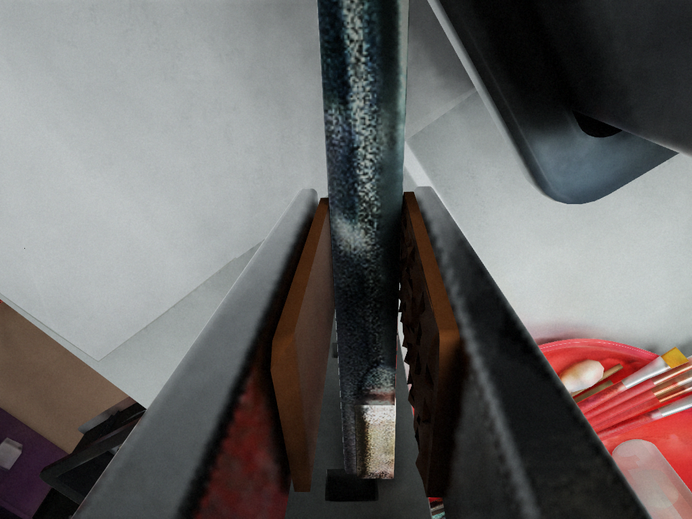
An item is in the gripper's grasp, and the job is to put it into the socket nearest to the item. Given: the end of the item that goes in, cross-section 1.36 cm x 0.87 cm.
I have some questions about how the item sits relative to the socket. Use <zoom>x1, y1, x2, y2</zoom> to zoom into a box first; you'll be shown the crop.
<zoom>250, 309, 460, 519</zoom>
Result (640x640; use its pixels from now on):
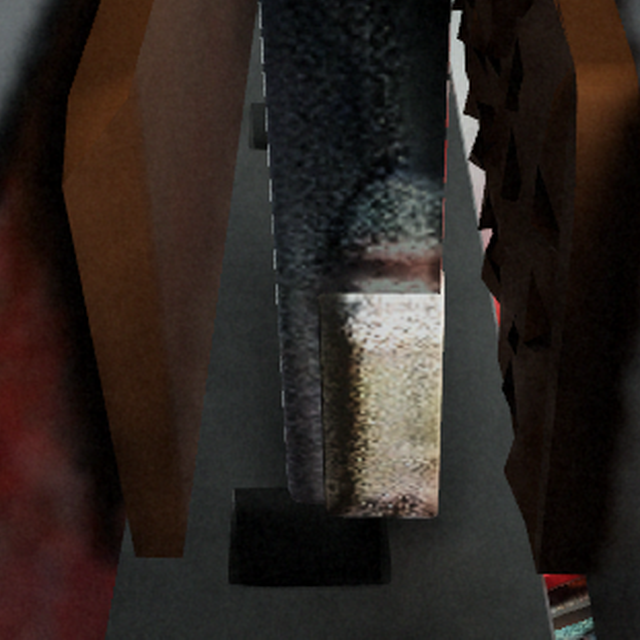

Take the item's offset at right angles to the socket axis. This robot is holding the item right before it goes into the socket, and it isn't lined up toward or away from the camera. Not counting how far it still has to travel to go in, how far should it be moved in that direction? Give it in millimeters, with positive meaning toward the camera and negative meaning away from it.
+4.8 mm

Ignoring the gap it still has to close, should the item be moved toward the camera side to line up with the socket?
Yes

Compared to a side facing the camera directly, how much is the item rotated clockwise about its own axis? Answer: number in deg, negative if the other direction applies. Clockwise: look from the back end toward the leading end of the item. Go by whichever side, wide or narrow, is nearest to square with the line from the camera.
0

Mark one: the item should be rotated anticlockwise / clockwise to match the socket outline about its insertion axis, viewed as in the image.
anticlockwise

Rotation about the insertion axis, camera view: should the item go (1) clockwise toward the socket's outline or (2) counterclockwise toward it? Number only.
2
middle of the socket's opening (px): (309, 534)
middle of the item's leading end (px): (364, 480)
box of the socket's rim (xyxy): [227, 485, 392, 588]
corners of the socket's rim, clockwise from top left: (232, 488), (385, 485), (392, 584), (227, 588)
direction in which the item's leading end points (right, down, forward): [0.03, 0.89, 0.46]

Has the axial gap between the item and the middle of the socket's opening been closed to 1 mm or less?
yes
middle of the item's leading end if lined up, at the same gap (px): (309, 530)
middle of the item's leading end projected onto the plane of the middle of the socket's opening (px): (365, 484)
